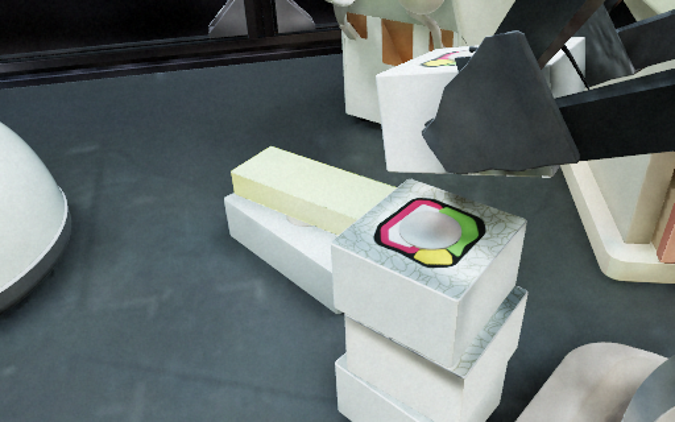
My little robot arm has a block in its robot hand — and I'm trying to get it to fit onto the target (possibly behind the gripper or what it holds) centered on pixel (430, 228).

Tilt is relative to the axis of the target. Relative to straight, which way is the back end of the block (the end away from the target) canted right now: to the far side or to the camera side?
Far side

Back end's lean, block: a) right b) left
b

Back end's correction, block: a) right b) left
a

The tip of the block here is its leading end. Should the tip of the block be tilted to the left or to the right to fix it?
The tip should be tilted to the left.

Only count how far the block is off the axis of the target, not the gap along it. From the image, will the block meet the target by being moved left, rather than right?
Yes

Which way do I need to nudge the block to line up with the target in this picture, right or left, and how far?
Left, 12.5 mm

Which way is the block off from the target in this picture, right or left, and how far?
Right, 12.5 mm

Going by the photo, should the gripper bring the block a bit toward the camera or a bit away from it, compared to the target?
A bit toward the camera, 7.8 mm.

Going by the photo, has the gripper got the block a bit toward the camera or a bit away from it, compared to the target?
A bit away from the camera, 7.8 mm.

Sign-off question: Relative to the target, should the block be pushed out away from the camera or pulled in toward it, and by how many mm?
In toward the camera, 7.8 mm
